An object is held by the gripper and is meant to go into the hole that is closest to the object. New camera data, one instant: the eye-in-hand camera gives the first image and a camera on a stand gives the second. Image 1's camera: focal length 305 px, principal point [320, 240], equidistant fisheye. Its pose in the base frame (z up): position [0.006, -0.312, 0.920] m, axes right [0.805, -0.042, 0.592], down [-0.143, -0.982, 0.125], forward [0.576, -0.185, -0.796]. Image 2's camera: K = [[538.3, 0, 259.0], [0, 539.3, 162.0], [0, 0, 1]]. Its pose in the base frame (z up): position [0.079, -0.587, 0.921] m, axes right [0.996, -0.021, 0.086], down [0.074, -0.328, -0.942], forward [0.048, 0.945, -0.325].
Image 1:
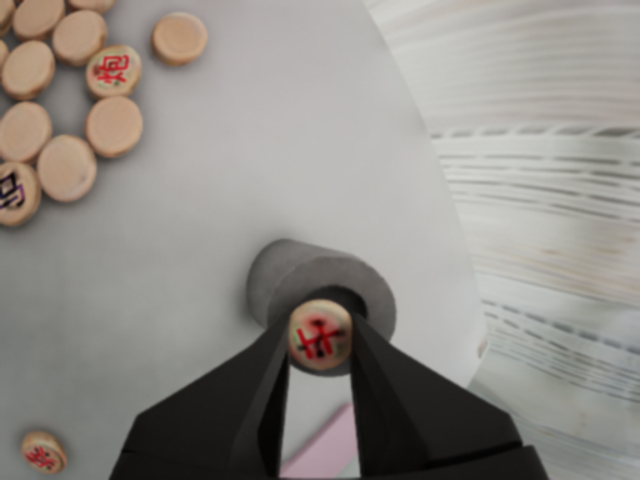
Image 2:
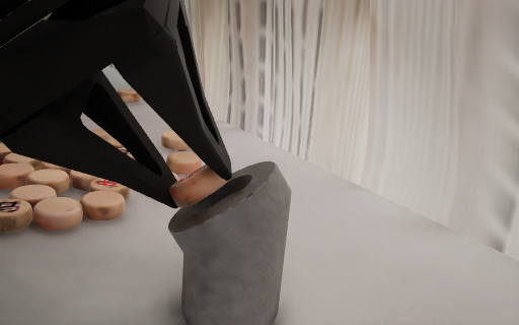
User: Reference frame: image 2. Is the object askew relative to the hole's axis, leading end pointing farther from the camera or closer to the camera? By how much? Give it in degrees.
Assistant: 6 deg closer
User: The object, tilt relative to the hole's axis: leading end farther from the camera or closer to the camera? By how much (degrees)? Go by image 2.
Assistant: 6 deg closer
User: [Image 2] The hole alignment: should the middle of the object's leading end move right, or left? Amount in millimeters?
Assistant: 5.7 mm right
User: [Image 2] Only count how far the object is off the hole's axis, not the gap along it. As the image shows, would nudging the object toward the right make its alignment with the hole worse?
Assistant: No
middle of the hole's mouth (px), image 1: [332, 321]
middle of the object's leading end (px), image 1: [320, 330]
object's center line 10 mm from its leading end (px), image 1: [320, 338]
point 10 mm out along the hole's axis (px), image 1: [334, 330]
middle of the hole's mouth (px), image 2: [221, 194]
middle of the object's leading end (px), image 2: [205, 193]
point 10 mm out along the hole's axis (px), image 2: [209, 174]
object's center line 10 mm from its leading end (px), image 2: [194, 173]
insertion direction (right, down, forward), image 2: [0.49, 0.84, 0.22]
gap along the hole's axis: 4.0 mm
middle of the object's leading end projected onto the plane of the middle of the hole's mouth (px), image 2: [210, 201]
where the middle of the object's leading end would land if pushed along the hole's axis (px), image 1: [319, 326]
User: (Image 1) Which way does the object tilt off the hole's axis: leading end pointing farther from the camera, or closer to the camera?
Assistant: farther
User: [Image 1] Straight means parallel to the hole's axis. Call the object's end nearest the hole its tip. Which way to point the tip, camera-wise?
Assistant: Toward the camera.
